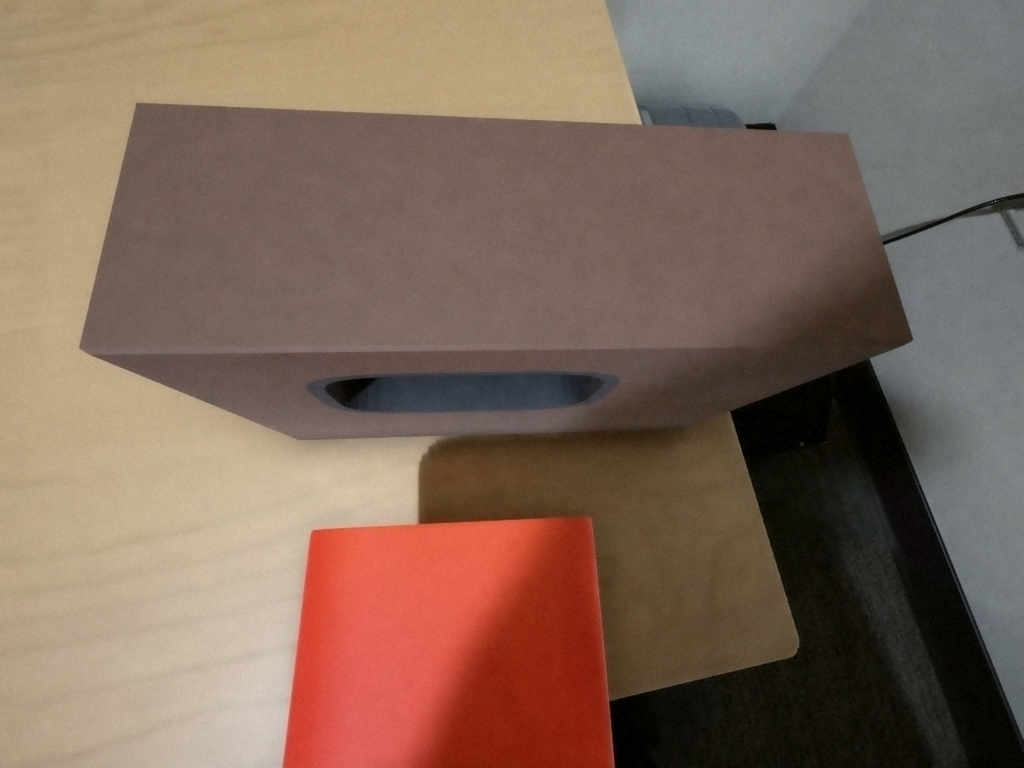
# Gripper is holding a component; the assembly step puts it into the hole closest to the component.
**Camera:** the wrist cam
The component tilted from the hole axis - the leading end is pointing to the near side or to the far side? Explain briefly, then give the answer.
Leading end at (455, 523)
20 mm back along its center line: (455, 674)
If it were straight, that would be at (457, 670)
The difference has a component of 4.2 px to the near side
At about 2.52 px/mm, that's 4.2 / 2.52 = 1.7 mm
Its back end leans asin(1.7 / 20) = 5° that way, so its leading end points to the far side
Answer: far side
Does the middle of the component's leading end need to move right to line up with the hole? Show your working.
Leading end at (455, 523), hole at (468, 395)
Gap along the axis ≈ 20.1 mm
Pushed straight in, it lands at (454, 397)
Its miss has a component of 13.9 px left
Scale that way ≈ 6.05 px/mm
Offset = 13.9 / 6.05 = 2.3 mm
Answer: yes
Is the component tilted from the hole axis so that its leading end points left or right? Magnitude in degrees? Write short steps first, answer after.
Leading end at (455, 523)
20 mm back along its center line: (455, 674)
If it were straight, that would be at (457, 670)
The difference has a component of 2.2 px left
At about 7.19 px/mm, that's 2.2 / 7.19 = 0.3 mm
Its back end leans asin(0.3 / 20) = 1° that way, so its leading end points right
Answer: right, 1°
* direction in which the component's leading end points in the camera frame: [-0.04, -0.94, 0.35]
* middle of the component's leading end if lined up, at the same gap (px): (470, 523)
